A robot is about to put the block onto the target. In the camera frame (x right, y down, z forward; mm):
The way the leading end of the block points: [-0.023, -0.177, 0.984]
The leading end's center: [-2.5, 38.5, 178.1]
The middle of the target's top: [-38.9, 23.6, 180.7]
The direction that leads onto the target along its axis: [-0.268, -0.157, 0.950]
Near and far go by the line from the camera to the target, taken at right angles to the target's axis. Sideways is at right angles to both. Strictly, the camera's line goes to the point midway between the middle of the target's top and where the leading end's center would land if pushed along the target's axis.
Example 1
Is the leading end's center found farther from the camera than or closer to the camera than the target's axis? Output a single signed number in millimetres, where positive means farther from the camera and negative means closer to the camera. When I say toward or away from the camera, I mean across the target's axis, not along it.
26.6

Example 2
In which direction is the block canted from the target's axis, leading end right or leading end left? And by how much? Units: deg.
13 degrees right

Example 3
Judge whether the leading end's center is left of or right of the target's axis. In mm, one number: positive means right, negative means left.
25.2
